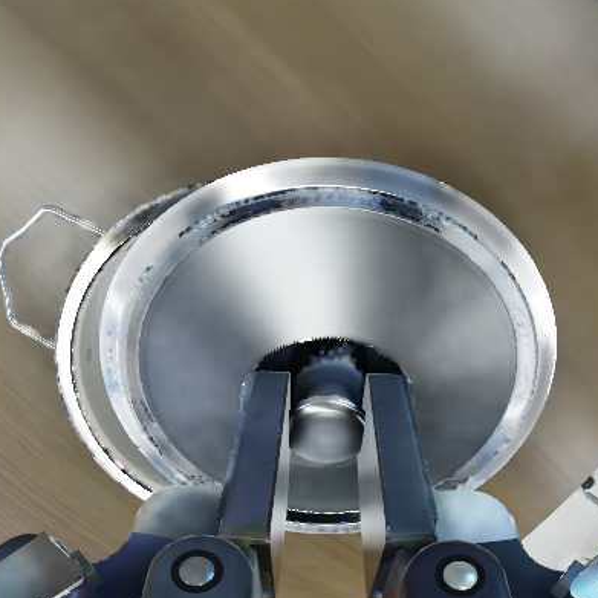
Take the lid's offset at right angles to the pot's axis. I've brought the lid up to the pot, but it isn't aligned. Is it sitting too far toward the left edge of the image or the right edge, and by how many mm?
The right edge, 17.3 mm
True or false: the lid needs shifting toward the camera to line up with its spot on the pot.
False
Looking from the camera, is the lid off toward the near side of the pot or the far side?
Near side
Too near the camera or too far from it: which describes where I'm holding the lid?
Too near the camera.
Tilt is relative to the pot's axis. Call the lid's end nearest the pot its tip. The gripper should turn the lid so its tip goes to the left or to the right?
So the tip goes to the left.
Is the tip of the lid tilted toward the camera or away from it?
toward
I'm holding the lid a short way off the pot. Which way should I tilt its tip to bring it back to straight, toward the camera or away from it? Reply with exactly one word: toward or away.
away
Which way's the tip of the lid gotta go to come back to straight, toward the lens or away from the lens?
Away
